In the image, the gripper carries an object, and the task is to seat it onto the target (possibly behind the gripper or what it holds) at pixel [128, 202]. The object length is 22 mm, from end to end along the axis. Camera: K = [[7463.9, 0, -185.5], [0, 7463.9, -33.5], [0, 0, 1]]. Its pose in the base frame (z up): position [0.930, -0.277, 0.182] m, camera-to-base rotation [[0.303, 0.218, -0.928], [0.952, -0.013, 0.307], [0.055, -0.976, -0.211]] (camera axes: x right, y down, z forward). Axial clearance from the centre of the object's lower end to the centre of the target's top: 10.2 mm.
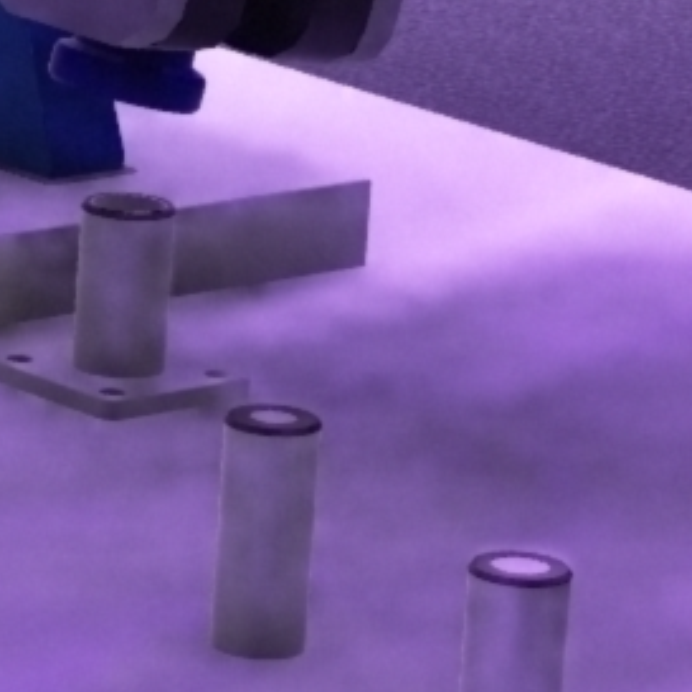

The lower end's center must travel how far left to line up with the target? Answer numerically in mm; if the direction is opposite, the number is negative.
-1

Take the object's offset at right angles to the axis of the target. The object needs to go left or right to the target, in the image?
Right

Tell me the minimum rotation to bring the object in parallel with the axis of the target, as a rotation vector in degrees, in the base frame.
[12, 2, 0]

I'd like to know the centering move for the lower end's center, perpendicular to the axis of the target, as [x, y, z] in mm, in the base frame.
[-1.2, 1.7, 0.0]

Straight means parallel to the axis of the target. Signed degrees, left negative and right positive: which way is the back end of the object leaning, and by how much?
+10.5°

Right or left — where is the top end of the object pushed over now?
It is pushed over to the right.

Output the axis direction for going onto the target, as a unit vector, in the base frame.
[0.00, 0.00, -1.00]

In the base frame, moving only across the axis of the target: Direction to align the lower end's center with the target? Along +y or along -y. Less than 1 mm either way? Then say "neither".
+y

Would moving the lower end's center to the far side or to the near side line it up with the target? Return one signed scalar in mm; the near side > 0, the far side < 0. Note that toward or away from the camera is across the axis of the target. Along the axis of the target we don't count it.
-2

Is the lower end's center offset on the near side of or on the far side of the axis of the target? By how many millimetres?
2 mm to the near side

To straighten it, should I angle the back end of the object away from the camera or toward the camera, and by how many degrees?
Toward the camera, 6.7 degrees

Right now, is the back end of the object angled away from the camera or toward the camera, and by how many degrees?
Away from the camera, 6.7 degrees

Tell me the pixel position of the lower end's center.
x=122, y=94

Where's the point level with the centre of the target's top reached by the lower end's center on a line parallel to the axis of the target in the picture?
x=115, y=206

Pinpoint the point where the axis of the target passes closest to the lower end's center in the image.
x=136, y=90
